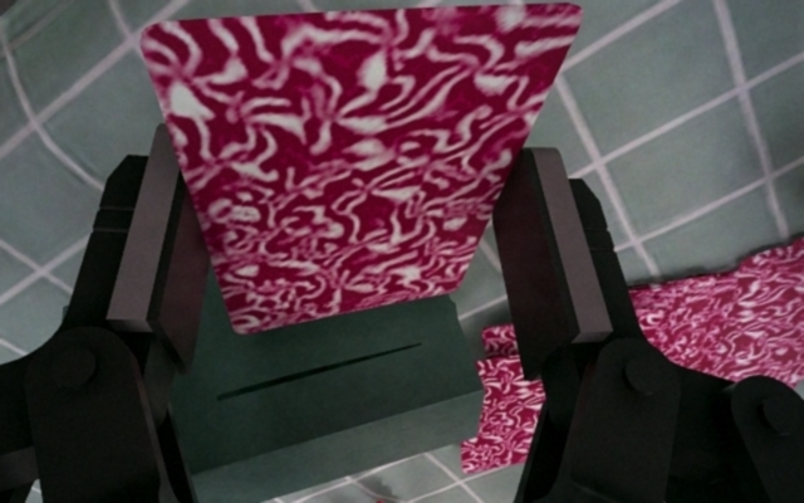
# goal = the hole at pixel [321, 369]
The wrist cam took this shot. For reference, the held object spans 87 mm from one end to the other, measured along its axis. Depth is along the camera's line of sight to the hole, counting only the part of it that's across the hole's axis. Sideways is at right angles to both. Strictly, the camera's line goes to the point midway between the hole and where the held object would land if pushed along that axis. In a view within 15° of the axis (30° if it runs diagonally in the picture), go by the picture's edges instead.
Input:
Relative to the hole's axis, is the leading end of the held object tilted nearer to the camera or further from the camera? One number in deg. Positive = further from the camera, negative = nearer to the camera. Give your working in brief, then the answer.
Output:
Leading end at [351, 312]
50 mm back along its center line: [363, 191]
If it were straight, that would be at [317, 177]
The difference has a component of 24.8 px nearer to the camera
At about 4.27 px/mm, that's 24.8 / 4.27 = 5.8 mm
Its tail end leans asin(5.8 / 50) = 7° that way, so its leading end points further from the camera
=> +7
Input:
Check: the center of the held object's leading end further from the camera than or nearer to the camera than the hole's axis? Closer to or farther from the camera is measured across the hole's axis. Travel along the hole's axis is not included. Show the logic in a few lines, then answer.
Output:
Leading end at [351, 312], hole at [321, 369]
Gap along the axis ≈ 21.4 mm
Pushed straight in, it lands at [360, 348]
Its miss has a component of 6.1 px further from the camera
Scale that way ≈ 3.28 px/mm
Offset = 6.1 / 3.28 = 1.9 mm
=> Further
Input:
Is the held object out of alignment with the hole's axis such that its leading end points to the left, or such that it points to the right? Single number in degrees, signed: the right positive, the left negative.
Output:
-8
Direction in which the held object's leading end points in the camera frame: [-0.12, 0.51, 0.85]
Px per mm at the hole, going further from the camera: 3.3
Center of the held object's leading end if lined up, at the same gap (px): [306, 334]
